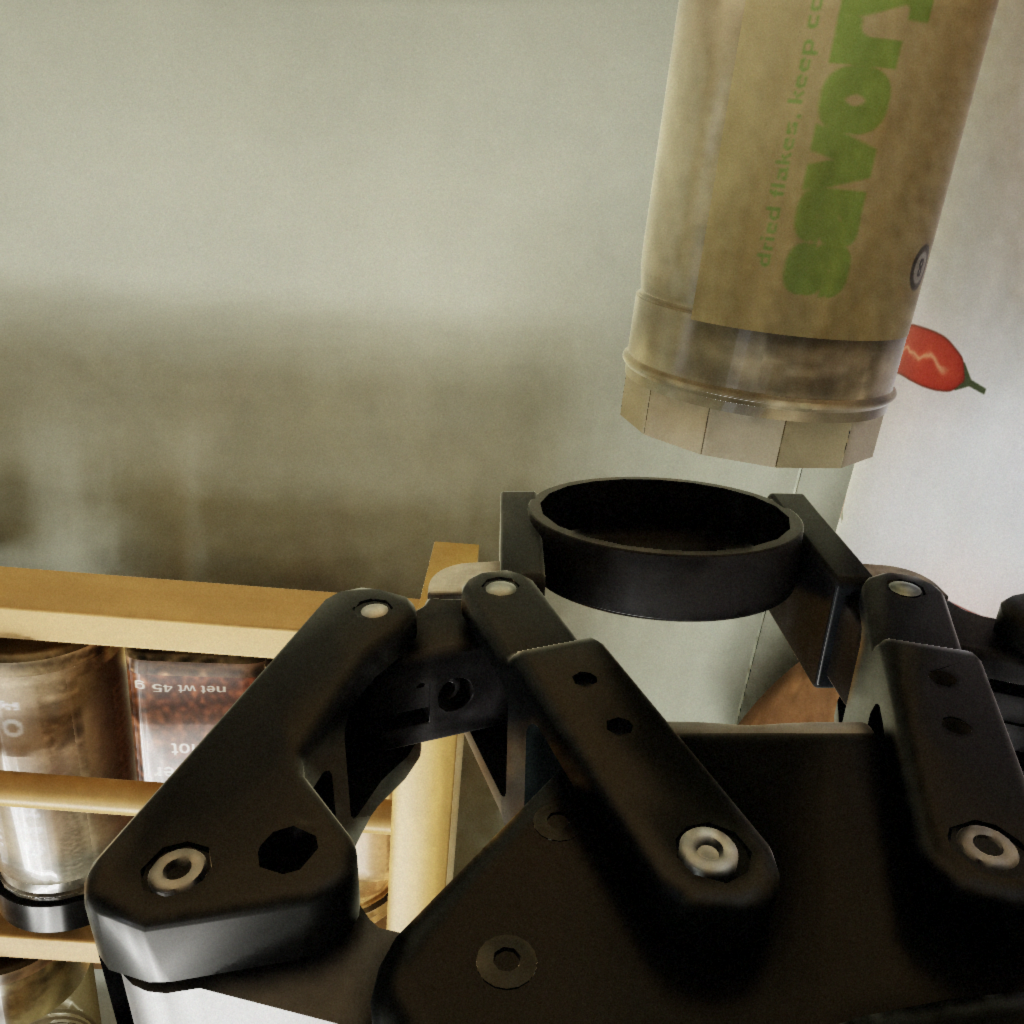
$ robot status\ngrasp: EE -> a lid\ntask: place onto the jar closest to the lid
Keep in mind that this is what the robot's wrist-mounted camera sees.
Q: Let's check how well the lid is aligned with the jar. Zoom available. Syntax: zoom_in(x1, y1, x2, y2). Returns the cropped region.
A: zoom_in(420, 250, 1010, 840)
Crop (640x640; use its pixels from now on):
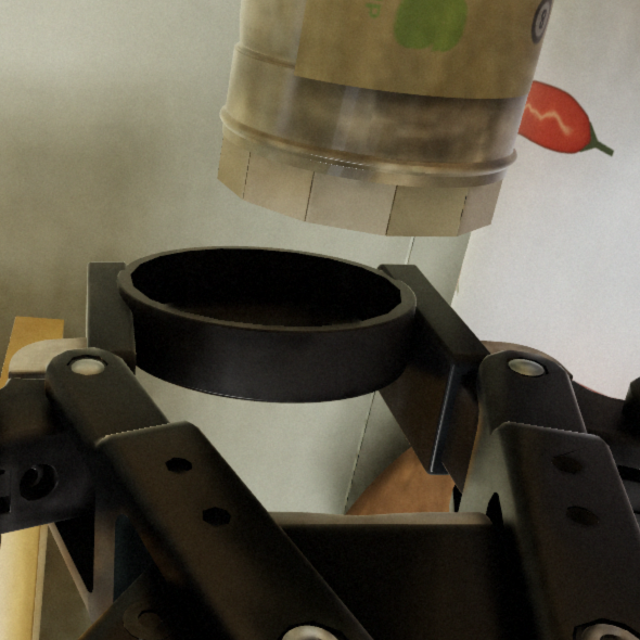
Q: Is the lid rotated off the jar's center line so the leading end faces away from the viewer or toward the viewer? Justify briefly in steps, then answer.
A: Leading end at [263, 282]
10 mm back along its center line: [258, 336]
If it were straight, that would be at [254, 334]
The difference has a component of 1.9 px toward the viewer
At about 2.35 px/mm, that's 1.9 / 2.35 = 0.8 mm
Its tail end leans asin(0.8 / 10) = 5° that way, so its leading end points away from the viewer
=> Away
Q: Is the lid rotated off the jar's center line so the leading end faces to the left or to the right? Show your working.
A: Leading end at [263, 282]
10 mm back along its center line: [258, 336]
If it were straight, that would be at [254, 334]
The difference has a component of 5.2 px to the right
At about 5.79 px/mm, that's 5.2 / 5.79 = 0.9 mm
Its tail end leans asin(0.9 / 10) = 5° that way, so its leading end points to the left
=> Left
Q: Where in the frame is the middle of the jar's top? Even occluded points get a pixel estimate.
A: [350, 191]
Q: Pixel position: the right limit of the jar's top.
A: [490, 213]
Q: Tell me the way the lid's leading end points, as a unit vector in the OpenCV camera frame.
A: [0.02, -0.96, -0.29]
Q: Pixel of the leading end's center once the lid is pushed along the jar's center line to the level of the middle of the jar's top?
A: [280, 185]
